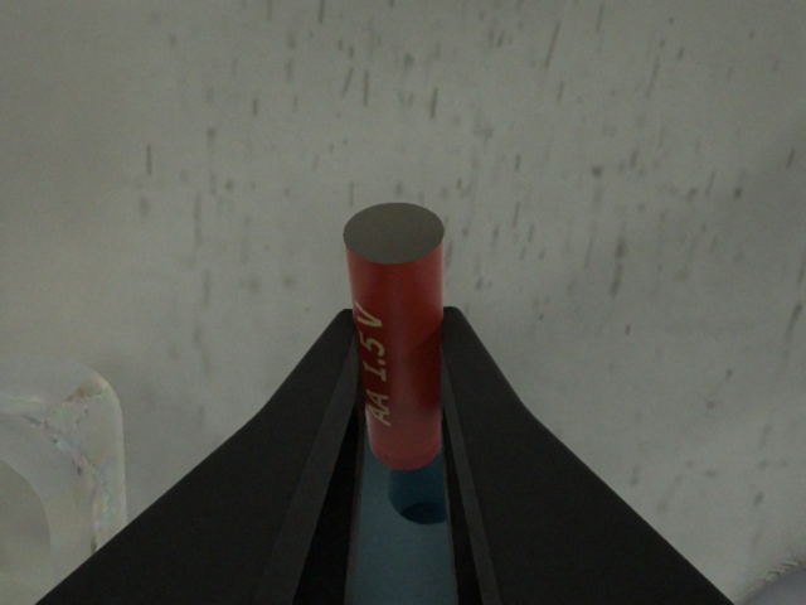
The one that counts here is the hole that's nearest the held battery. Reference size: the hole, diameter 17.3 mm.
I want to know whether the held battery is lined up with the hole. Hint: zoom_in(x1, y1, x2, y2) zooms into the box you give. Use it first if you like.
zoom_in(160, 165, 600, 605)
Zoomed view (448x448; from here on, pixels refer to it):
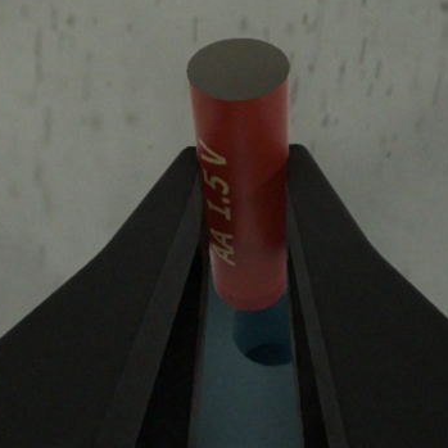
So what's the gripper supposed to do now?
Shift the held battery 4.0 mm right and 3.3 mm away from the camera. Then push it straight in.
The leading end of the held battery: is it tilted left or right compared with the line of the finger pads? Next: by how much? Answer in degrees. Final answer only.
0 degrees
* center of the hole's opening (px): (272, 327)
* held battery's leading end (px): (250, 282)
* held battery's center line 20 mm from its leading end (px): (246, 212)
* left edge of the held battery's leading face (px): (214, 282)
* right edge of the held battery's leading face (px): (287, 281)
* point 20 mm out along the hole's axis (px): (271, 274)
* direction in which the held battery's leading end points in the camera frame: [0.04, 0.73, 0.69]
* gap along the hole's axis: 22.8 mm
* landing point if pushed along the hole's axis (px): (253, 341)
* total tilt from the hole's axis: 1 degree
